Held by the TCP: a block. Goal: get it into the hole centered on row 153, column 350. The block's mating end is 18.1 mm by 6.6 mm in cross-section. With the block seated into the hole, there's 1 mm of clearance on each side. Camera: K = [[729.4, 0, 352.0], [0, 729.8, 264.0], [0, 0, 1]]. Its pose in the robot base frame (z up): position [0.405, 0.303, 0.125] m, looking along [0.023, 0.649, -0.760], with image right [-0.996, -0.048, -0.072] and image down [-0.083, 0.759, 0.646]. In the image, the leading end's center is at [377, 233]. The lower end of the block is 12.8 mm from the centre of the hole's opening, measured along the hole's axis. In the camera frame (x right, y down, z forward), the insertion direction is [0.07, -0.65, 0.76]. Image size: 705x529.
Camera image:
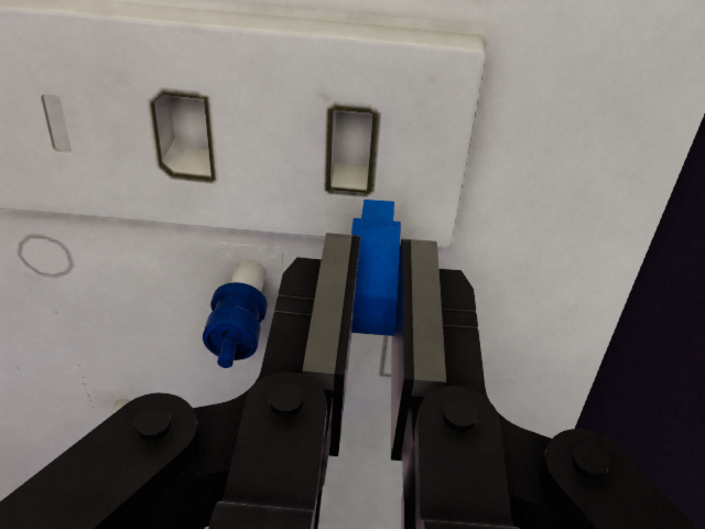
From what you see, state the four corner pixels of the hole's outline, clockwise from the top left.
[332, 110], [373, 113], [367, 192], [329, 189]
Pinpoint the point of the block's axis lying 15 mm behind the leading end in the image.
[374, 279]
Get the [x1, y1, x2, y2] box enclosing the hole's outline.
[329, 110, 373, 192]
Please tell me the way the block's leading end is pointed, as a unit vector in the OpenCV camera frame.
[0.07, -0.64, 0.76]
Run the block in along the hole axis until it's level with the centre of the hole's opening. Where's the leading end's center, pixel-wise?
[380, 199]
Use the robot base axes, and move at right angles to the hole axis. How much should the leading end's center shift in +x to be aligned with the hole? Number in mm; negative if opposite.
+7.4
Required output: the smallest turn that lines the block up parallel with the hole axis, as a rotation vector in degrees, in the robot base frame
[0, 0, 0]
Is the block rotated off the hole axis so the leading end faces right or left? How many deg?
0°
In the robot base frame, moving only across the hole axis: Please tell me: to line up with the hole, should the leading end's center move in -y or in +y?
-y
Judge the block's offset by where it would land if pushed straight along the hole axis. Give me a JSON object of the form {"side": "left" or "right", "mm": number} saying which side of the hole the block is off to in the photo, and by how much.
{"side": "right", "mm": 7.8}
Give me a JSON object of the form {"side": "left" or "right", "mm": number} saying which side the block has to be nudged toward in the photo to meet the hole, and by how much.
{"side": "left", "mm": 7.8}
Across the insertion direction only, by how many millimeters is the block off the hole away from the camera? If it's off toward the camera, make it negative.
+11.4 mm
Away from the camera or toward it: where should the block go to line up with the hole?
Toward it
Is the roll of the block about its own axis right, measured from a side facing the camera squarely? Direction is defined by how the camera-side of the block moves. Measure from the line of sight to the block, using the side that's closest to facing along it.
No
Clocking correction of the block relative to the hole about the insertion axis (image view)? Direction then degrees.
CW 3 deg
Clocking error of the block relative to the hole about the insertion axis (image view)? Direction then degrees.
CCW 3 deg
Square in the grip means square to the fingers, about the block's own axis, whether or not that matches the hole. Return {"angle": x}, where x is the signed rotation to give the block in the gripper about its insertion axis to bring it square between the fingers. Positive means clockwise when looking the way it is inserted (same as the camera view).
{"angle": 3}
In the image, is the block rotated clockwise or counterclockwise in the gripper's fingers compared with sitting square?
counterclockwise
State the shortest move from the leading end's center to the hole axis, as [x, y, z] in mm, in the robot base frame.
[7.4, -11.6, 0.0]
